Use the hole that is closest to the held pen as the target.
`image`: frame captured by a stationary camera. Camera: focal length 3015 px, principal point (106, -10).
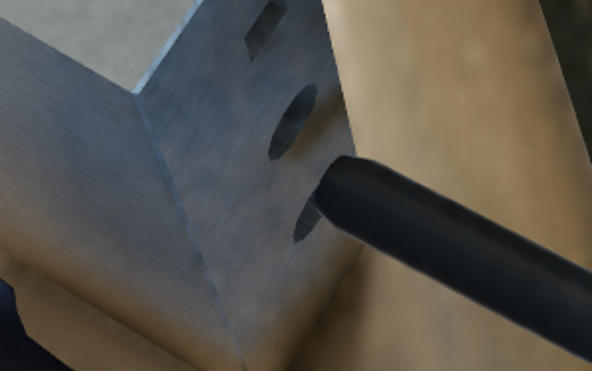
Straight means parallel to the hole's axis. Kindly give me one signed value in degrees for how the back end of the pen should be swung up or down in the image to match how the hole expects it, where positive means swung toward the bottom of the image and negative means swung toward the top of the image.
+2.3°
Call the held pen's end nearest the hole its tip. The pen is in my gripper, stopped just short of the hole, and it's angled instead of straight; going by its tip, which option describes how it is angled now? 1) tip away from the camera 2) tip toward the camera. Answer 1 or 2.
1
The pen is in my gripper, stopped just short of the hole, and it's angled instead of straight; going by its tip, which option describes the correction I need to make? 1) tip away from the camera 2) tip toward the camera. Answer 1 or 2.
2
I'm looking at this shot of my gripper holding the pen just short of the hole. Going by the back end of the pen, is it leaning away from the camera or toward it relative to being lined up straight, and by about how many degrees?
Toward the camera, 7.0°
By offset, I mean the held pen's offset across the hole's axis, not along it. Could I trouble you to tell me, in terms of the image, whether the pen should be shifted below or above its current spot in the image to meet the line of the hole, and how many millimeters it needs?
Above, 4.6 mm
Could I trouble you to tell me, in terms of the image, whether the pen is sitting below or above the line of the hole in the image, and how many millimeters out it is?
Below, 4.6 mm
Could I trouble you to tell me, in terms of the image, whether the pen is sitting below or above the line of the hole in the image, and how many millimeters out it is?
Below, 4.6 mm
